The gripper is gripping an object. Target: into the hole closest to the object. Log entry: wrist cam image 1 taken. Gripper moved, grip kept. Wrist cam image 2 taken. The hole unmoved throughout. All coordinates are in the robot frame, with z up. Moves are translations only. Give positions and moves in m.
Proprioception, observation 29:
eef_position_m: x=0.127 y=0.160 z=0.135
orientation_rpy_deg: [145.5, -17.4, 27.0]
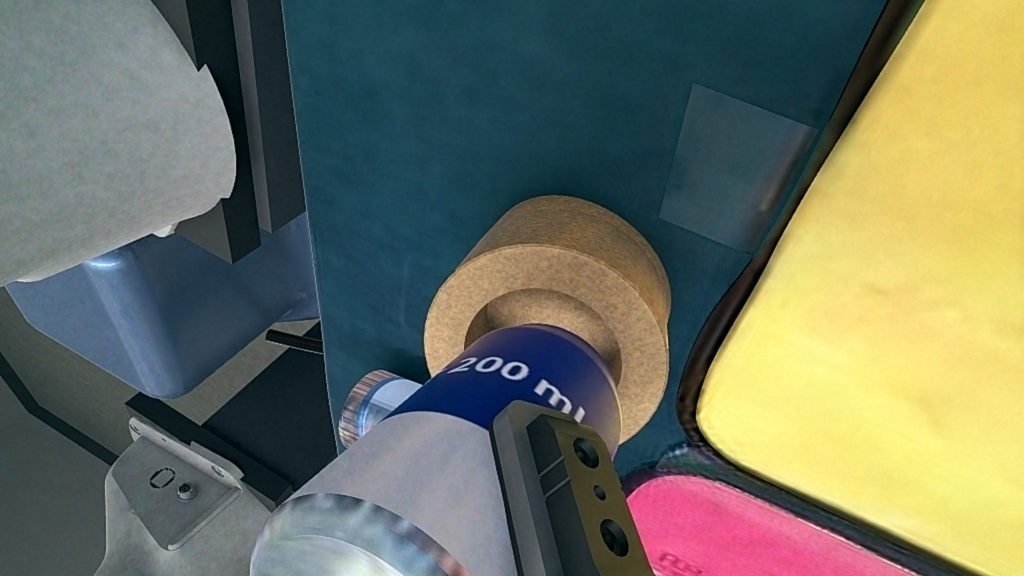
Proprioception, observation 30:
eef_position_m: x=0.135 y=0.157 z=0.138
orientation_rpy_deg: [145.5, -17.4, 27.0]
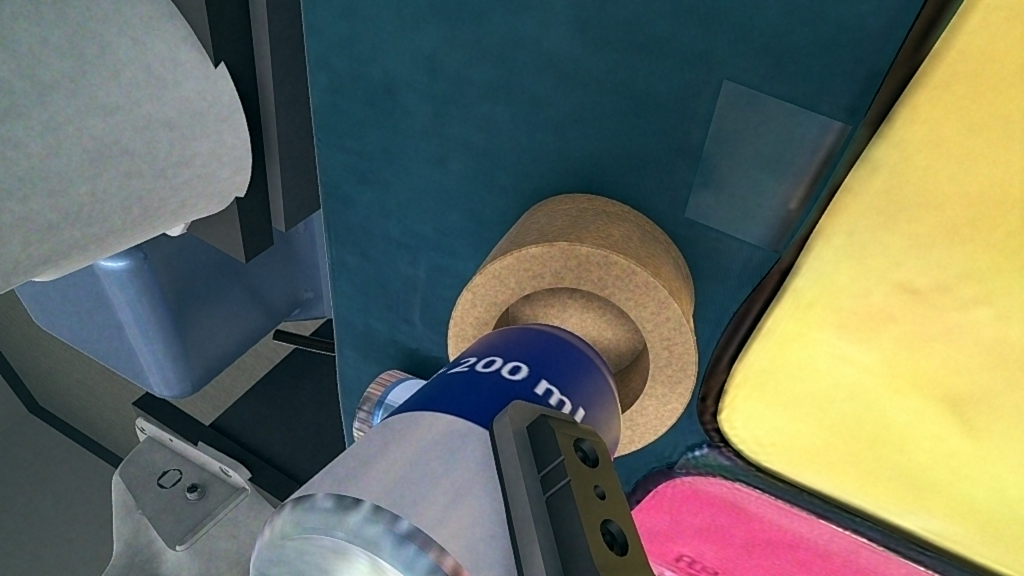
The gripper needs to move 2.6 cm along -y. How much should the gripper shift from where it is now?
x=0.000 y=-0.026 z=0.000
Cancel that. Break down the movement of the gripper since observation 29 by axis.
x=0.008 y=-0.003 z=0.003
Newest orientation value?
[145.5, -17.4, 27.0]
